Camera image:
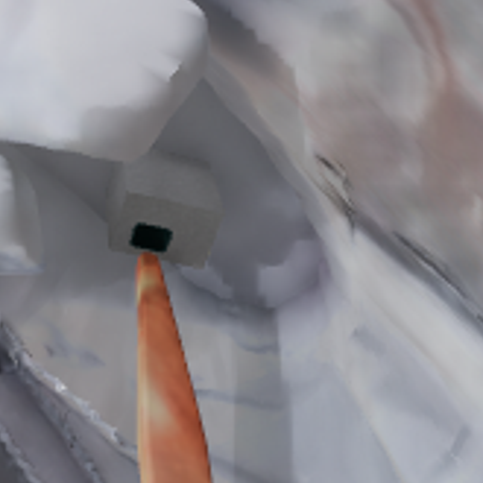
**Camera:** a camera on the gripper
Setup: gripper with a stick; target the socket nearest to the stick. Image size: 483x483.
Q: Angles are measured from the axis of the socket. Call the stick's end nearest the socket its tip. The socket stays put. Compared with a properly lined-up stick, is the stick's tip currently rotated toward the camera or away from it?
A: The tip is rotated 7° toward the camera.
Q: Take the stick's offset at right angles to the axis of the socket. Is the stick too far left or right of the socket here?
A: left
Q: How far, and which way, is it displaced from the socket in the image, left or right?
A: 2.4 mm left
